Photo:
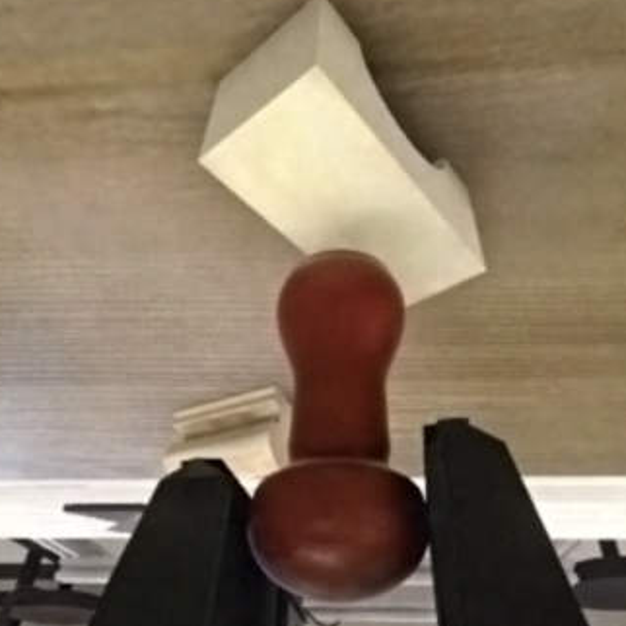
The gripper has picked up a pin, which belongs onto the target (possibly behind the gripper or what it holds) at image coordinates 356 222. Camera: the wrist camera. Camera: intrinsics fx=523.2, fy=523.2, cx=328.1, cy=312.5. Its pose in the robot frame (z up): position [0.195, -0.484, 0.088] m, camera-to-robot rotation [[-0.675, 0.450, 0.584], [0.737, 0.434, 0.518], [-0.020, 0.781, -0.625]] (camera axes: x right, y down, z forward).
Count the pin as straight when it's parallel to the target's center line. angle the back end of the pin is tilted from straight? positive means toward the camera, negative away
-3°

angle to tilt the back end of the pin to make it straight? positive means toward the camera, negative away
+3°

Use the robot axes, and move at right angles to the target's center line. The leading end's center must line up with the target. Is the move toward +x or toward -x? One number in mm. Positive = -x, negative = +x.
+8.1

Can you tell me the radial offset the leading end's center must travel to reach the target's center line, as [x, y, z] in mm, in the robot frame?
[-8.1, -3.4, 0.0]

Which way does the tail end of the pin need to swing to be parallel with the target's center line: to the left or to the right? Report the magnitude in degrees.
0°

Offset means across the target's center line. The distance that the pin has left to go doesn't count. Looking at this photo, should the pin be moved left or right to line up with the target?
It should be moved right.

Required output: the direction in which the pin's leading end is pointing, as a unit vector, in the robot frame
[-0.04, -0.04, -1.00]

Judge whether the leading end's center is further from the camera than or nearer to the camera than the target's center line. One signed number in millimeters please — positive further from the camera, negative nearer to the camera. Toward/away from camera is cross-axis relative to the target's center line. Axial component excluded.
+8.1

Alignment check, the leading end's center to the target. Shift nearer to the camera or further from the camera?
nearer

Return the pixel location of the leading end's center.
(341, 283)

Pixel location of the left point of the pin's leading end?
(287, 283)

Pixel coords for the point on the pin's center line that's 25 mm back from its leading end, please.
(339, 391)

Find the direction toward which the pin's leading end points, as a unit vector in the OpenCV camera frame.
[0.02, -0.82, 0.58]

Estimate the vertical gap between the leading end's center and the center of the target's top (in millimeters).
9.6

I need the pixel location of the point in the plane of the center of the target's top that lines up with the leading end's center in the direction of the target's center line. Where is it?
(341, 250)

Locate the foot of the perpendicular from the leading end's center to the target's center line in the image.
(357, 255)

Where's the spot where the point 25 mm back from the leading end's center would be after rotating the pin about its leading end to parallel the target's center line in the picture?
(340, 387)

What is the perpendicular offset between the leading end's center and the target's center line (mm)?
8.8
